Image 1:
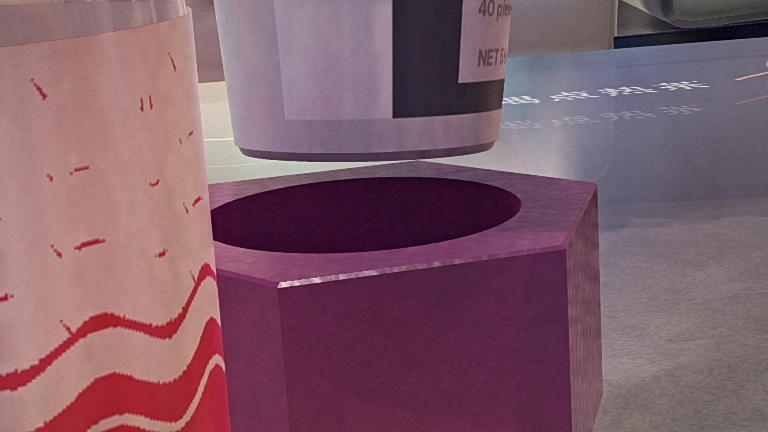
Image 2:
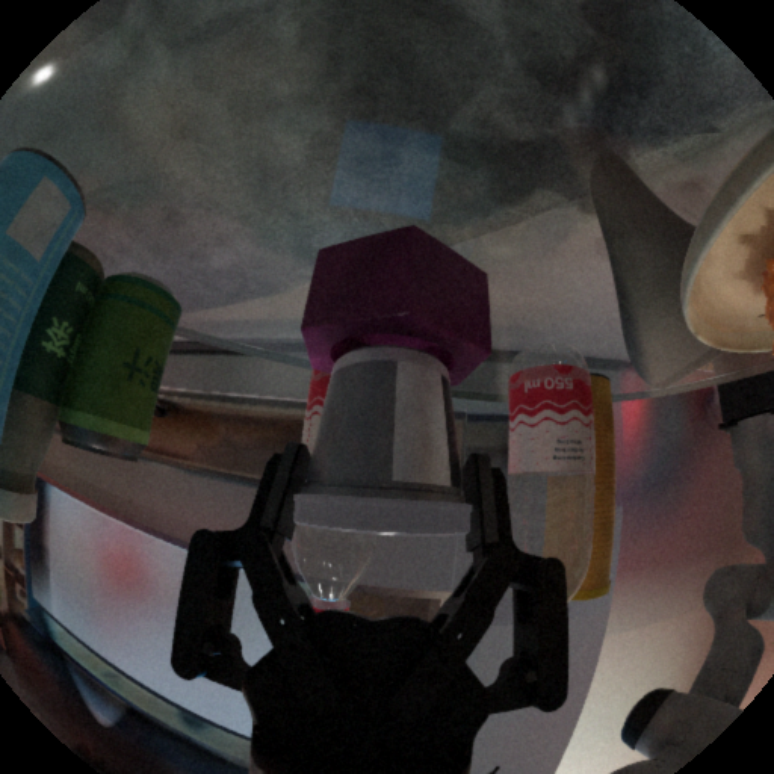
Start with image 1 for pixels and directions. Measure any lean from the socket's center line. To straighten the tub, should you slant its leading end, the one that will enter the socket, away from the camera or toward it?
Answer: away

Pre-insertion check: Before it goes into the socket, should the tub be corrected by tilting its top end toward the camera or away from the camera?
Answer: Its top end should be tilted 5° toward the camera.

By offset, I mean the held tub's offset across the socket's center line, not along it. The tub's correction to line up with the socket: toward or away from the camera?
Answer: Toward

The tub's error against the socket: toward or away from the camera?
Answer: Away

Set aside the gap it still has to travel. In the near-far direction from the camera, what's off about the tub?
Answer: It's too far from the camera.

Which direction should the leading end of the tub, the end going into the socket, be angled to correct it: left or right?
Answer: right

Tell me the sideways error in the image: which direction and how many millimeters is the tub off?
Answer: Right, 2.2 mm
